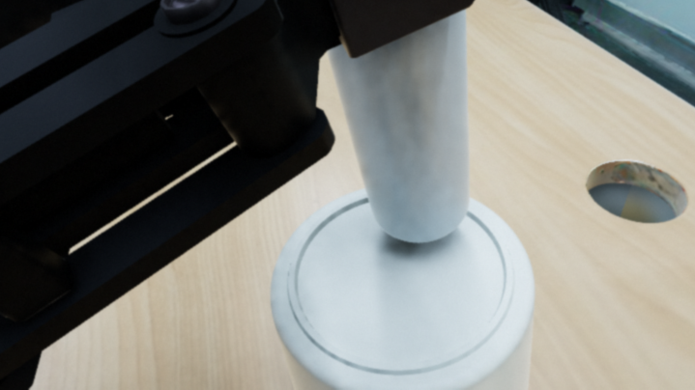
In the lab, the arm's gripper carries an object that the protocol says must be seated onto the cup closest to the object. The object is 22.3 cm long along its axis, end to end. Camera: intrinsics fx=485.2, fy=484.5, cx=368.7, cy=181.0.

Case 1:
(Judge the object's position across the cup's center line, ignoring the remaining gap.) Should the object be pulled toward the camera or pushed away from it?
pulled
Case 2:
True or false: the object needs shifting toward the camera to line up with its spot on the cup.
True
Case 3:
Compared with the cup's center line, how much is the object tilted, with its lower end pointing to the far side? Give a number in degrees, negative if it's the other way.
9
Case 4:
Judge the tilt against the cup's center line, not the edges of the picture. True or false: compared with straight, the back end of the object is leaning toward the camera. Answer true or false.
true
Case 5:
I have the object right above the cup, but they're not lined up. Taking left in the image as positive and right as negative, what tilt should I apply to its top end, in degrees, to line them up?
-4°
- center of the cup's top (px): [398, 268]
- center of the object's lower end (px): [420, 203]
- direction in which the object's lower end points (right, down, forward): [0.17, 0.62, 0.77]
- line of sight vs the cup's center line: 38°
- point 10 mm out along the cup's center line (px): [396, 241]
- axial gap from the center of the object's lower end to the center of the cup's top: 11 mm
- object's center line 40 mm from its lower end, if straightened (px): [414, 59]
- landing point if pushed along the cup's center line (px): [421, 232]
